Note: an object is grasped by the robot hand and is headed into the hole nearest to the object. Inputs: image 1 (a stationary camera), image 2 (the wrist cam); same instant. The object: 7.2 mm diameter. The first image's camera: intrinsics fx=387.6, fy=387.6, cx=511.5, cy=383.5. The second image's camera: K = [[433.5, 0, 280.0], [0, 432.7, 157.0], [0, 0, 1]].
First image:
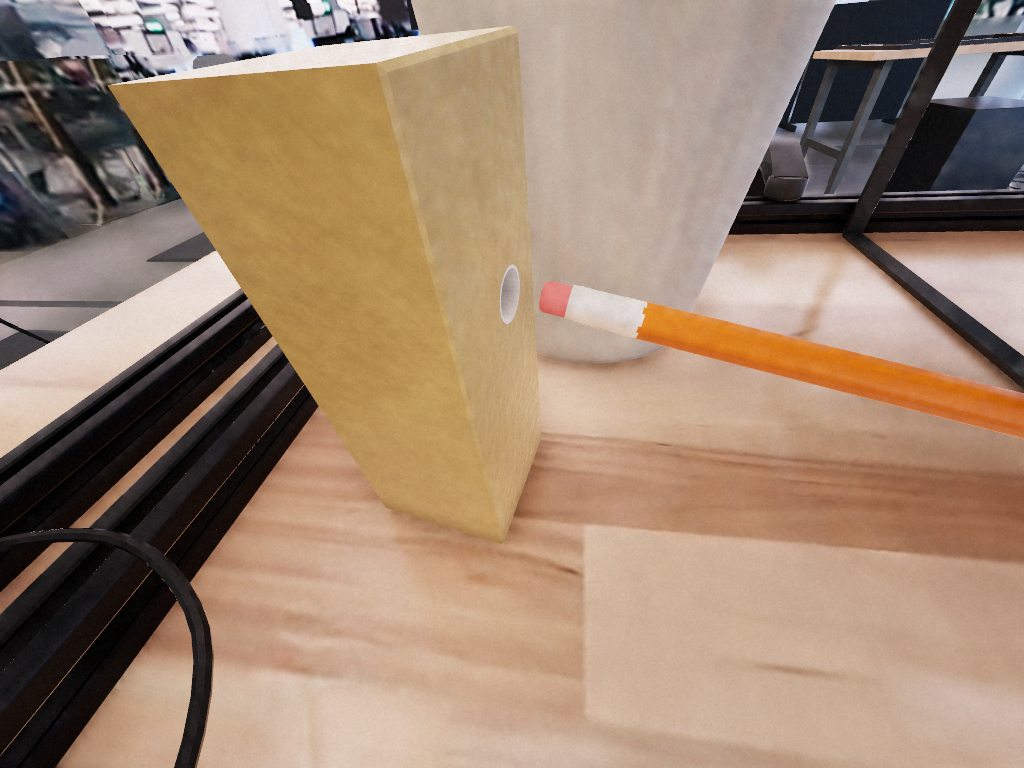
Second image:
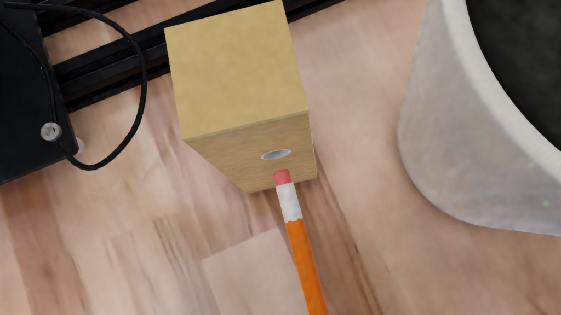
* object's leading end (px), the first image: x=541, y=295
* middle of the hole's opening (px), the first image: x=510, y=294
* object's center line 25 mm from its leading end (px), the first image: x=669, y=327
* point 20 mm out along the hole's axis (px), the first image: x=610, y=306
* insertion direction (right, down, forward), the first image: [-0.94, -0.17, 0.29]
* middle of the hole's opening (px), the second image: x=276, y=154
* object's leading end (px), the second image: x=280, y=170
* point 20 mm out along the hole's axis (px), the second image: x=287, y=205
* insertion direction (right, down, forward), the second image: [-0.21, -0.95, 0.25]
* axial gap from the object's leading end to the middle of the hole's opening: 0.007 m
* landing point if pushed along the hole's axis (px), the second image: x=277, y=154
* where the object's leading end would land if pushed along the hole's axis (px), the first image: x=510, y=292
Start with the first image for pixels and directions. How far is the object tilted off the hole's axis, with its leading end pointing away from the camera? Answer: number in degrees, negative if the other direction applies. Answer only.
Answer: -8
